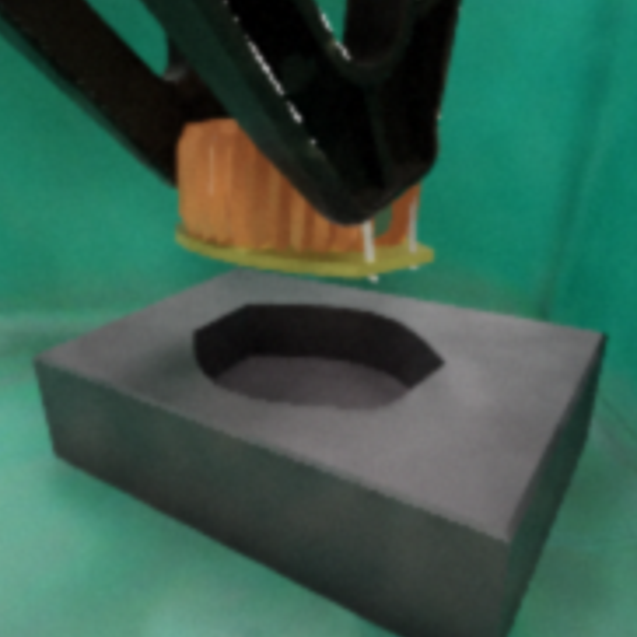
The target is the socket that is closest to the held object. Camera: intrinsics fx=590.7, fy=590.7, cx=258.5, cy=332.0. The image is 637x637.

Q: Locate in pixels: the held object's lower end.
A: (291, 249)
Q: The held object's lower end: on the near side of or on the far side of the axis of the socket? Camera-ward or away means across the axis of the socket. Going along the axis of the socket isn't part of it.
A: far side
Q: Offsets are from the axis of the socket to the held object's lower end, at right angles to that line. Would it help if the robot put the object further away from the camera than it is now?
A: No
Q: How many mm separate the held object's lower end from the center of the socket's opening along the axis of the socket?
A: 13.2 mm
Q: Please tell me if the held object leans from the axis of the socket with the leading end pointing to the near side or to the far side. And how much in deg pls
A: near side, 4.9°
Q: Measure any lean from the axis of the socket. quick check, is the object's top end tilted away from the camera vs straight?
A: yes
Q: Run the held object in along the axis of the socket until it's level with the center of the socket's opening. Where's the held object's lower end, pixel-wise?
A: (294, 339)
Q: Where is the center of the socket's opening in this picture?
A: (309, 346)
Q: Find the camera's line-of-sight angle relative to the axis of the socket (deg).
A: 64.9°
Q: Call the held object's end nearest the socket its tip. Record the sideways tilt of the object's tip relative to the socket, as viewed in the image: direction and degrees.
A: Left, 4.8°
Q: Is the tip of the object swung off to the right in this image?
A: No.
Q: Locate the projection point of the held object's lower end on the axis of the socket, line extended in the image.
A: (307, 254)
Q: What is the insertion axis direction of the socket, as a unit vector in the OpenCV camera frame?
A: [0.05, 0.91, 0.40]
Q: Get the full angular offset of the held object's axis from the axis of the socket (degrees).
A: 6.9°
